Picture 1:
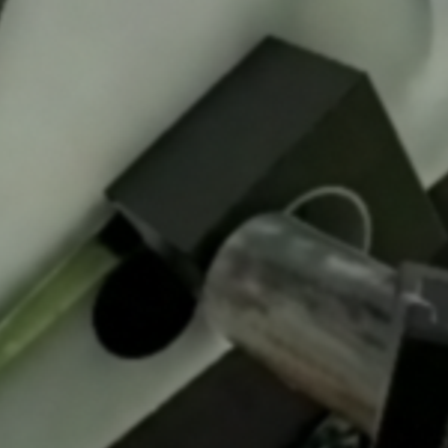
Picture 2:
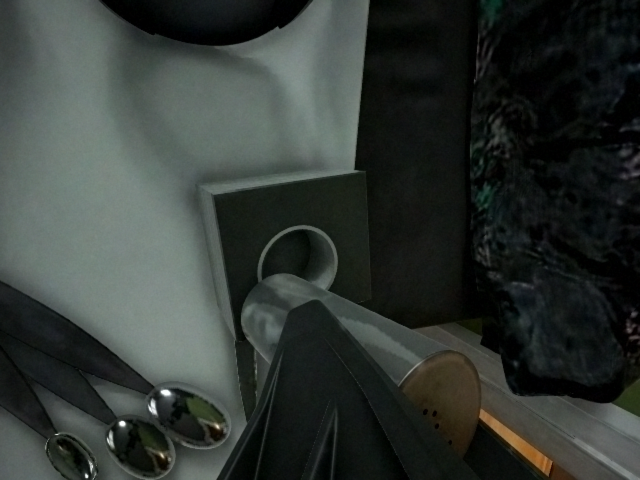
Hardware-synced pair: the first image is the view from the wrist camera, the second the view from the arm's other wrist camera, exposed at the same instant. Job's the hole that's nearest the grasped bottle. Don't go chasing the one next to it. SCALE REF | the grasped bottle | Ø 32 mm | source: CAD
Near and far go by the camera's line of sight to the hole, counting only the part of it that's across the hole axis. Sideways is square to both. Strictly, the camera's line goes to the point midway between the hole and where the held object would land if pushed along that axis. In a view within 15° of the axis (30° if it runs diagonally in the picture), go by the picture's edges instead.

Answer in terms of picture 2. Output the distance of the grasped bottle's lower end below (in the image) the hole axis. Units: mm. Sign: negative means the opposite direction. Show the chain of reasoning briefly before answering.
Leading end at (279, 312), hole at (299, 268)
Gap along the axis ≈ 2.6 mm
Pushed straight in, it lands at (277, 309)
Its miss has a component of 46.0 px down in the image
Scale that way ≈ 2.47 px/mm
Offset = 46.0 / 2.47 = 18.6 mm
Answer: +18.6
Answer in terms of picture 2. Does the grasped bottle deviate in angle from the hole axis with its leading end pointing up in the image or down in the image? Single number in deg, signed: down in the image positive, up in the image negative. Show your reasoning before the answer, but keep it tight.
Leading end at (279, 312)
50 mm back along its center line: (353, 366)
If it were straight, that would be at (343, 384)
The difference has a component of 20.1 px up in the image
At about 3.68 px/mm, that's 20.1 / 3.68 = 5.5 mm
Its tail end leans asin(5.5 / 50) = 6° that way, so its leading end points down in the image
Answer: +6
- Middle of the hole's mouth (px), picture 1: (315, 255)
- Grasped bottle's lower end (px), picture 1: (257, 277)
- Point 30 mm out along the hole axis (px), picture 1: (399, 309)
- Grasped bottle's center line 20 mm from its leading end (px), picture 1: (318, 313)
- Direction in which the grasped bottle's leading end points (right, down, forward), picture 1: [-0.66, -0.42, 0.63]
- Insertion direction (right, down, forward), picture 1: [-0.57, -0.44, 0.69]
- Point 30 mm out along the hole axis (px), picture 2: (335, 293)
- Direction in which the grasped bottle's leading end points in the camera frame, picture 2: [-0.51, -0.12, 0.85]
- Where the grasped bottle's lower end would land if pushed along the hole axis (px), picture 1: (250, 272)
